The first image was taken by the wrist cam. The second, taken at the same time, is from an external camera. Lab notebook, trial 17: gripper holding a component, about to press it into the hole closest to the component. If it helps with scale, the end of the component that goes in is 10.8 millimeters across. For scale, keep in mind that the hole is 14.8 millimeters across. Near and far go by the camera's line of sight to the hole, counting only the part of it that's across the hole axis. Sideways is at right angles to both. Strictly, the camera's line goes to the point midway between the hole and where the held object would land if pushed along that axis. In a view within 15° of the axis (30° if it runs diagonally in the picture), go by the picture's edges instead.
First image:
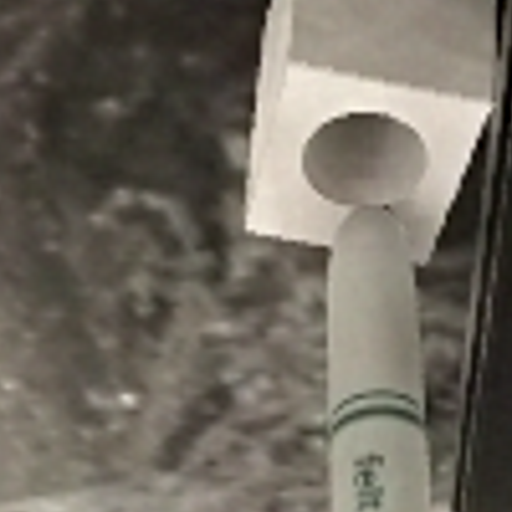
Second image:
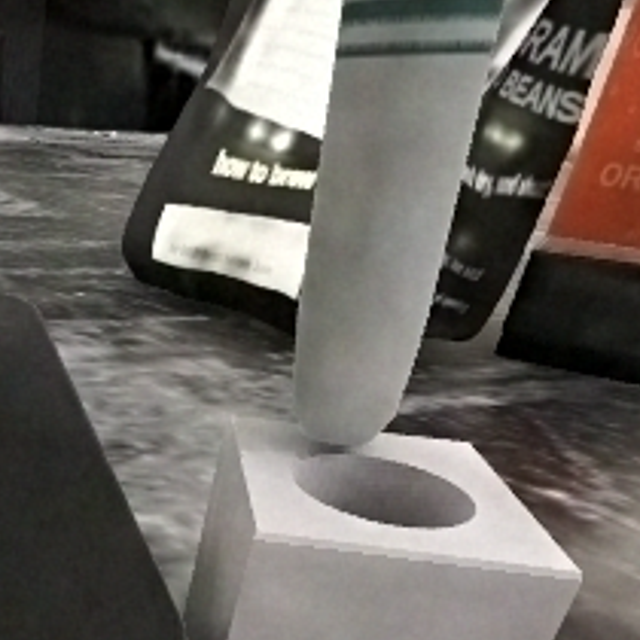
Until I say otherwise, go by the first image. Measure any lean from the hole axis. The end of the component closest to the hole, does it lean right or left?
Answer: It leans left.
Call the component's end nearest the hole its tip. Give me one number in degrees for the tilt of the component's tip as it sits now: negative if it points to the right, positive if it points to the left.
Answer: +5°
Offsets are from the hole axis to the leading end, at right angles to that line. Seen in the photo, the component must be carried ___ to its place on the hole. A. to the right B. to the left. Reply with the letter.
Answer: B
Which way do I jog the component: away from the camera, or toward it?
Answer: toward
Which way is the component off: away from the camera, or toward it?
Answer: away
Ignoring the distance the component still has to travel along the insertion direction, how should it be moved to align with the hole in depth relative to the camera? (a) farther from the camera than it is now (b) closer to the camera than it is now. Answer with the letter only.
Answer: b
